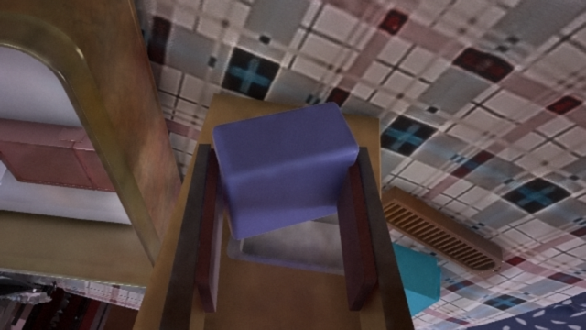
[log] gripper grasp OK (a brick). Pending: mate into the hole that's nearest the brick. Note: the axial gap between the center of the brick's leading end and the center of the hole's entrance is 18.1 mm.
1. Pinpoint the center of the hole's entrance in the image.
(300, 232)
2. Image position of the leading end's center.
(280, 204)
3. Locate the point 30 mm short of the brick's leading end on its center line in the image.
(284, 156)
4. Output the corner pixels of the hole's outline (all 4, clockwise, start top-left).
(250, 197), (357, 213), (355, 270), (238, 253)
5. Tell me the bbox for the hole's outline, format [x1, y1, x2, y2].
[238, 197, 357, 270]
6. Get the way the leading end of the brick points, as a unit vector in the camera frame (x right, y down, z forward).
[-0.07, 0.56, 0.82]
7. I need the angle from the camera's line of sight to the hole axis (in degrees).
29.0 degrees
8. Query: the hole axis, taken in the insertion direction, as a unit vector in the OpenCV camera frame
[-0.09, 0.61, 0.79]
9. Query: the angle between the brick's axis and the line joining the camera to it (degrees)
29.0 degrees
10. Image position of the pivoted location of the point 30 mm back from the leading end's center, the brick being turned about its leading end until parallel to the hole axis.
(286, 152)
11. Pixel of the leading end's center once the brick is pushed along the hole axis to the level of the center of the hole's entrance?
(277, 229)
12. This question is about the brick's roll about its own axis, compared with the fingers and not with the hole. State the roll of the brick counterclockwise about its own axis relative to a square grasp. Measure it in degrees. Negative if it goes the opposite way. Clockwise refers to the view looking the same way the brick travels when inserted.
16.9
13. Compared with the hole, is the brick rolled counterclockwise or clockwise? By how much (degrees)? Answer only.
Counterclockwise, 25.6 degrees
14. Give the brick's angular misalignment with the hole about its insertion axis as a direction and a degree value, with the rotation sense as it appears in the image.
anticlockwise 25.6 deg
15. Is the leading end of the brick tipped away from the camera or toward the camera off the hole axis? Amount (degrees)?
Away, 3.3 degrees
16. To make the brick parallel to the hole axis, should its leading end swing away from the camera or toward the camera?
Toward
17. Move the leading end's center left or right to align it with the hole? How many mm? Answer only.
Right, 9.4 mm
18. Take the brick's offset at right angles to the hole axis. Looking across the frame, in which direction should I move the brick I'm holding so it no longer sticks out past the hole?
To the right.
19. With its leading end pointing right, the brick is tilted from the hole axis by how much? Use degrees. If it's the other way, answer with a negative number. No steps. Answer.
0.5
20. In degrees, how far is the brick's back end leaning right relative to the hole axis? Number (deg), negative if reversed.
-0.5
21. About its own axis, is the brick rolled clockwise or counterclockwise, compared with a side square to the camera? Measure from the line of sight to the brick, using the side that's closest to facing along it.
Counterclockwise
